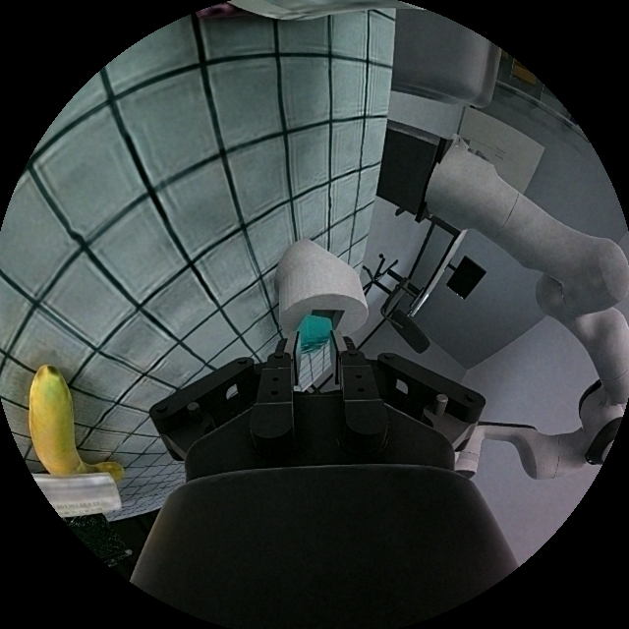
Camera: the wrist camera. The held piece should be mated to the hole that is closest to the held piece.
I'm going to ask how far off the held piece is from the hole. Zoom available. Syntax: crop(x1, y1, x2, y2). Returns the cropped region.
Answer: crop(280, 260, 390, 370)
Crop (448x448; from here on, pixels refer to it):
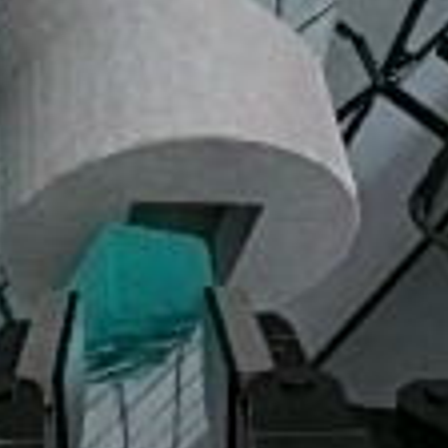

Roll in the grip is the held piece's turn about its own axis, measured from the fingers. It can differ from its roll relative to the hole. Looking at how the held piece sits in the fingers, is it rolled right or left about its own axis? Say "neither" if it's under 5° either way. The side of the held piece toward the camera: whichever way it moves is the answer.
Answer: right

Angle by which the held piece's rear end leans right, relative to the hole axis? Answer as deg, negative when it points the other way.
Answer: -1

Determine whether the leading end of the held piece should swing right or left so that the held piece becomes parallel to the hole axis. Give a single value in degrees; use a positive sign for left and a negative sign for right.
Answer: 1

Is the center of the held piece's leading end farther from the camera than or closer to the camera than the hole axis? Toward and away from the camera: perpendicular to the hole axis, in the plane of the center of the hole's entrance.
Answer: farther

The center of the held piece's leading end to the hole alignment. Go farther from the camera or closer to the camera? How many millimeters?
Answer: 3.4 mm closer

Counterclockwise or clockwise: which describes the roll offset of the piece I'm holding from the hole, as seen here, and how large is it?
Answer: Clockwise, 13°.

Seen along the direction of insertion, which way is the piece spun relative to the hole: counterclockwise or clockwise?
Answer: It's spun clockwise.

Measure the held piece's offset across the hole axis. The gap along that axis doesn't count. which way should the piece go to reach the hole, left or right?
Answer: right

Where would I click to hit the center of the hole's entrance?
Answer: [180, 251]

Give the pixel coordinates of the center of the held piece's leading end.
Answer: [127, 269]

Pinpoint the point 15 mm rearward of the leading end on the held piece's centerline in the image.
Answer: [133, 340]

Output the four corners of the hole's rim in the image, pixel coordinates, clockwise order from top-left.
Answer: [131, 200], [265, 204], [221, 294], [105, 293]

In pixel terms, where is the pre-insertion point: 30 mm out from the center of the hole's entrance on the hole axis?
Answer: [200, 403]

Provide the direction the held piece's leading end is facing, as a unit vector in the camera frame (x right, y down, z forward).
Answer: [-0.08, -0.82, 0.56]

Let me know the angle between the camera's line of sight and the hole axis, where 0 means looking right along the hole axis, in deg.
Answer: 59

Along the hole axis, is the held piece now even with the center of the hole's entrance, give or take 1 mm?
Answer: yes

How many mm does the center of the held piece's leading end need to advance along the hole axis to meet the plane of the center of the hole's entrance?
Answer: 0.4 mm

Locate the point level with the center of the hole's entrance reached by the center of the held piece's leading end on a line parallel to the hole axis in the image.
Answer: [127, 267]

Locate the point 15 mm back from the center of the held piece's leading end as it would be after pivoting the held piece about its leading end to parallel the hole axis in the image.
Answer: [134, 341]
